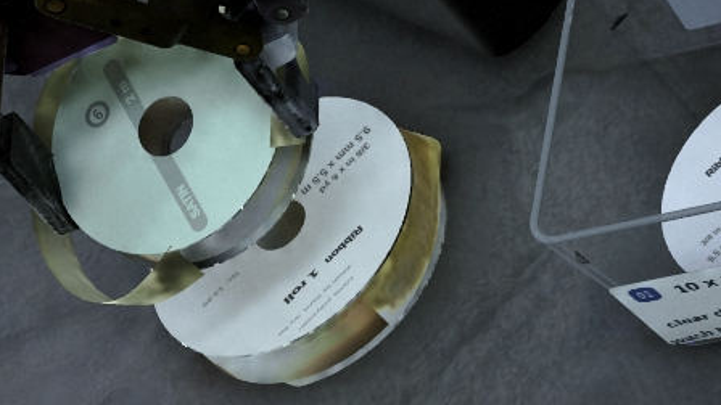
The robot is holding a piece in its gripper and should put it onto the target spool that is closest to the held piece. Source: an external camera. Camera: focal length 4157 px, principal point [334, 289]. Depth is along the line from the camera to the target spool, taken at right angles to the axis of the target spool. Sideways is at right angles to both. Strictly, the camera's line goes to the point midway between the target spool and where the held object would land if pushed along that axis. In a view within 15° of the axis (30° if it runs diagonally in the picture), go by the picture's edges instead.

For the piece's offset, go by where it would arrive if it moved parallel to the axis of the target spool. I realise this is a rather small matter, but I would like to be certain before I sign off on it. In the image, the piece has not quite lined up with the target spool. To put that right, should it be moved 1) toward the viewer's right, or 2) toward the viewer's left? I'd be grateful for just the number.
1
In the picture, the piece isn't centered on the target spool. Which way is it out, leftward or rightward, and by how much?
Leftward, 1 mm
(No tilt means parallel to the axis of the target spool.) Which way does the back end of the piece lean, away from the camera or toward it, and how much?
Toward the camera, 16 degrees.
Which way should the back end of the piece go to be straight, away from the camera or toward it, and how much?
Away from the camera, 16 degrees.
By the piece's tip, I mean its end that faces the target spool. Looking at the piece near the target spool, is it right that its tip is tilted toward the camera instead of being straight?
No
